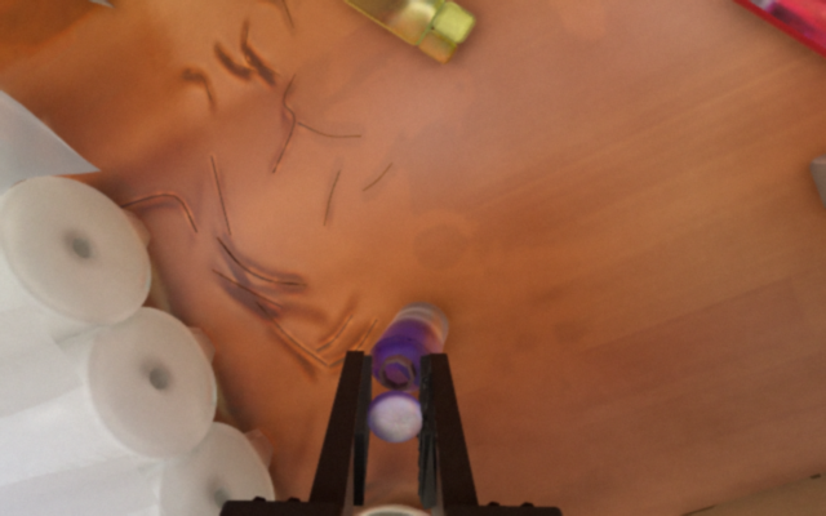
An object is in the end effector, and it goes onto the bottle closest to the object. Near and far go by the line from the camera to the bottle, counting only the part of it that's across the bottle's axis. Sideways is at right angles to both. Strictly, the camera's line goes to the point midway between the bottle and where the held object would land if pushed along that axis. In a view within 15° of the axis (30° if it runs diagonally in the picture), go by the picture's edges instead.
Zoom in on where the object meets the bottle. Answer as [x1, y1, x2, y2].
[360, 340, 490, 470]
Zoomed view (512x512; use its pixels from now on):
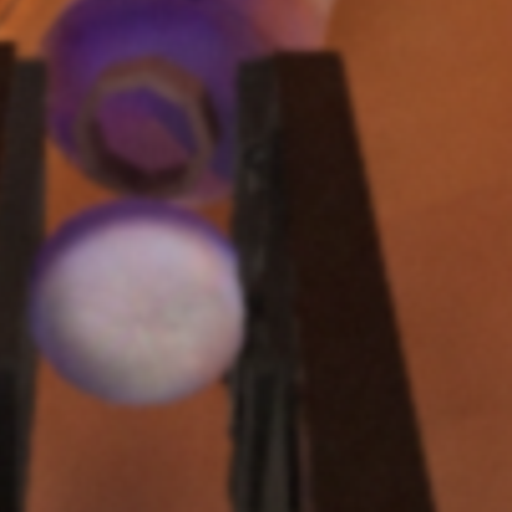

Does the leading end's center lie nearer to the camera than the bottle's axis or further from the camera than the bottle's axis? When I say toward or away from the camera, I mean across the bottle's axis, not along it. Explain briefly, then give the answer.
Leading end at (139,279), bottle at (141,139)
Gap along the axis ≈ 18.6 mm
Pushed straight on, it lands at (184,173)
Its miss has a component of 12.0 px further from the camera
Scale that way ≈ 9.65 px/mm
Offset = 12.0 / 9.65 = 1.2 mm
=> further

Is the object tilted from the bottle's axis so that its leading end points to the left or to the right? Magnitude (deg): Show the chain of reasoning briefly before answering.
Leading end at (139,279)
10 mm back along its center line: (138,343)
If it were straight, that would be at (111,344)
The difference has a component of 24.0 px to the right
At about 12.6 px/mm, that's 24.0 / 12.6 = 1.9 mm
Its rear end leans asin(1.9 / 10) = 11° that way, so its leading end points to the left
=> 11° left
